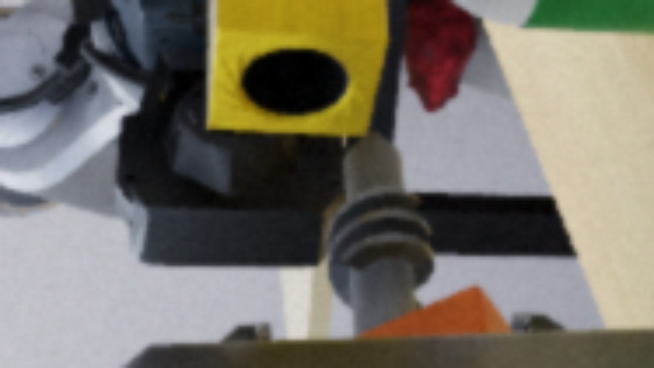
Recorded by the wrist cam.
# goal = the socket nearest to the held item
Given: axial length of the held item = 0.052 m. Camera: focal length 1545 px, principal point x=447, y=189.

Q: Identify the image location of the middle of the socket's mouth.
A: x=294, y=85
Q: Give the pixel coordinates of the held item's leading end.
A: x=371, y=139
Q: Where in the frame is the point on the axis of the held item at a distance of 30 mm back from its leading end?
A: x=384, y=310
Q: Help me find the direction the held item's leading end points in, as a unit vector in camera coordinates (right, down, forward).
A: [-0.08, -0.64, 0.76]
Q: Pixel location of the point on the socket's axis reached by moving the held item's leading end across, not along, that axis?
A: x=295, y=104
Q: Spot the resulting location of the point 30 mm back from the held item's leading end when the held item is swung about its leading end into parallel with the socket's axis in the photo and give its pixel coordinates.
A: x=387, y=353
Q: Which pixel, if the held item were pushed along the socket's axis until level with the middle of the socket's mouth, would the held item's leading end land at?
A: x=370, y=120
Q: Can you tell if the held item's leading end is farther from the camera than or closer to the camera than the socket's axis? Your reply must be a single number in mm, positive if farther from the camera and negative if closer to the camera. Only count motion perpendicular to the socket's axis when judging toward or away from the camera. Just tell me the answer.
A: 7.7
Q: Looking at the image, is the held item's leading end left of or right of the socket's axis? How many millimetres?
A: Right, 9.0 mm
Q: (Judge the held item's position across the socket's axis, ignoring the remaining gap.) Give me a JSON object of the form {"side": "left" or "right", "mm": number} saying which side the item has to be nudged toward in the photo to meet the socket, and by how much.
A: {"side": "left", "mm": 9.0}
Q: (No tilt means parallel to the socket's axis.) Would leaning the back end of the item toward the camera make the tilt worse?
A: Yes
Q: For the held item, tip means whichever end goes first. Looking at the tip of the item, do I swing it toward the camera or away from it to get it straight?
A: Toward
